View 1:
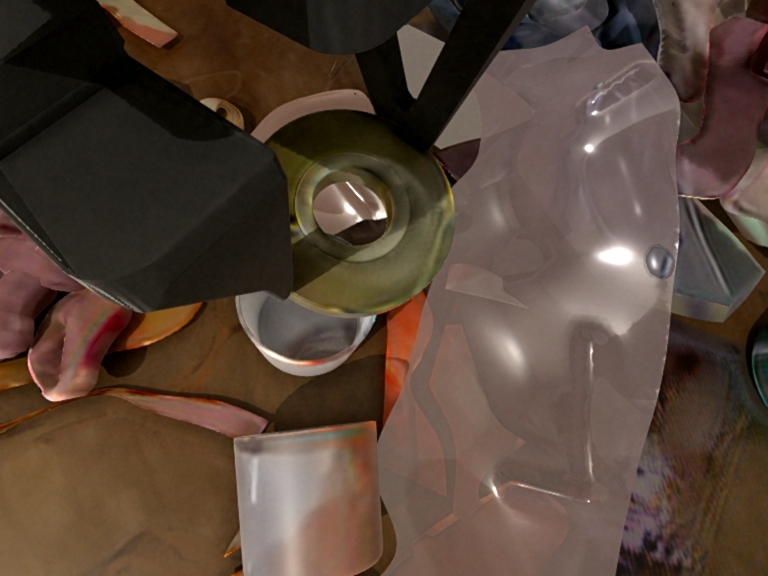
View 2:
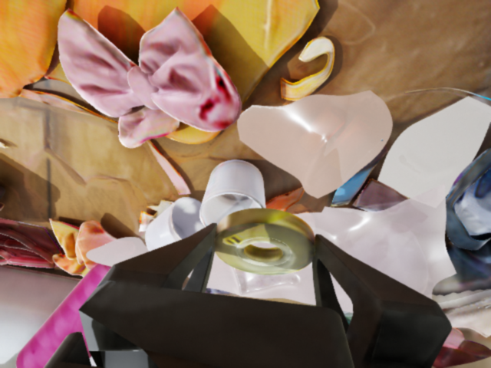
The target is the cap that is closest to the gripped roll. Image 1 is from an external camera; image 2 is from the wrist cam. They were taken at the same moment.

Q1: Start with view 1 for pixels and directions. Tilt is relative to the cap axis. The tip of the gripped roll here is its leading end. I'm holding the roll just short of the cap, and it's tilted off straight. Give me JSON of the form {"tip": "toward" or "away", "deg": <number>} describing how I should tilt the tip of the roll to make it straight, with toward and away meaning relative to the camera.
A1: {"tip": "toward", "deg": 7}

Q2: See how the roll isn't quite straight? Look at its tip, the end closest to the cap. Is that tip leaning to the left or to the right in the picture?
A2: Left

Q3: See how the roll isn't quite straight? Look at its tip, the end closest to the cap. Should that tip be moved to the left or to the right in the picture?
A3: Right

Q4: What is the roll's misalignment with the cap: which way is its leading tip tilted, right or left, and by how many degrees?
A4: Left, 4 degrees

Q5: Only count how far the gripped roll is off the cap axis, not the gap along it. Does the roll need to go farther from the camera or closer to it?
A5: Closer to the camera, by 18.2 mm.

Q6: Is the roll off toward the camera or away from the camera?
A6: away from the camera

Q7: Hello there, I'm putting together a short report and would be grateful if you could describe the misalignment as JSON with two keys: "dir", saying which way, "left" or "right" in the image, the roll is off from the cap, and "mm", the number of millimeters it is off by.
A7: {"dir": "right", "mm": 8.8}

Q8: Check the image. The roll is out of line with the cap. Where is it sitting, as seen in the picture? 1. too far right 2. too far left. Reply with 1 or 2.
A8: 1
